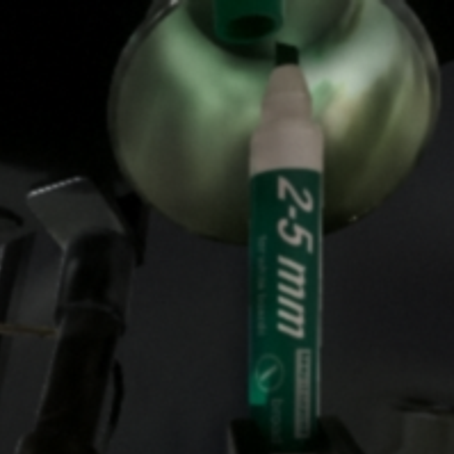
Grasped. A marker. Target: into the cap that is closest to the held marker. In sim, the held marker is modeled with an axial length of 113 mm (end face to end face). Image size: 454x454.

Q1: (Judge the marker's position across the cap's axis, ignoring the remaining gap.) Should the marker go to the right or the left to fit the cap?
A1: It should go to the left.
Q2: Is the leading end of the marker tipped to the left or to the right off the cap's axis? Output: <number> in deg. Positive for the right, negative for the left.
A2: 3
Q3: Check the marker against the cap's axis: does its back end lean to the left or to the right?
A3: left
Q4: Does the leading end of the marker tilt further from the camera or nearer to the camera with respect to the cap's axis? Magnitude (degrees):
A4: 1° further
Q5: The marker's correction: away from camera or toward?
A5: Away from the camera.
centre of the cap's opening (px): (249, 27)
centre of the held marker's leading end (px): (284, 42)
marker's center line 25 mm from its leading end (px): (283, 153)
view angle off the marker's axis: 66°
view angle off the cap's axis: 66°
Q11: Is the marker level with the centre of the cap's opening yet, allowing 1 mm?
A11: no
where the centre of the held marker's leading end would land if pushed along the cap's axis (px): (283, 16)
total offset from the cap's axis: 9 mm
